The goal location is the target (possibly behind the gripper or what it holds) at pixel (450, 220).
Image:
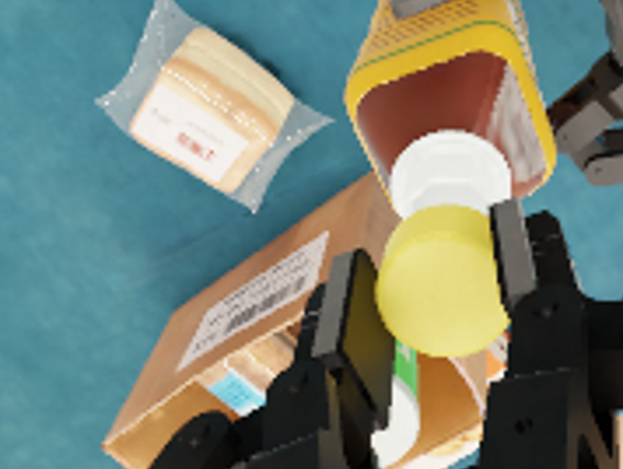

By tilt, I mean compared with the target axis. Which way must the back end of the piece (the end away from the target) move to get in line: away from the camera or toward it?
Away from the camera

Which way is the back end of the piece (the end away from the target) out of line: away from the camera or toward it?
Toward it

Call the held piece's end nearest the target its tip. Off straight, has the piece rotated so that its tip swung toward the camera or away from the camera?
Away from the camera

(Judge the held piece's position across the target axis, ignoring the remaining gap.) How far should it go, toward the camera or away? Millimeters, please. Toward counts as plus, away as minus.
+2.0 mm

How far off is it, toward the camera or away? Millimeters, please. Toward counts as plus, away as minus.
-2.0 mm
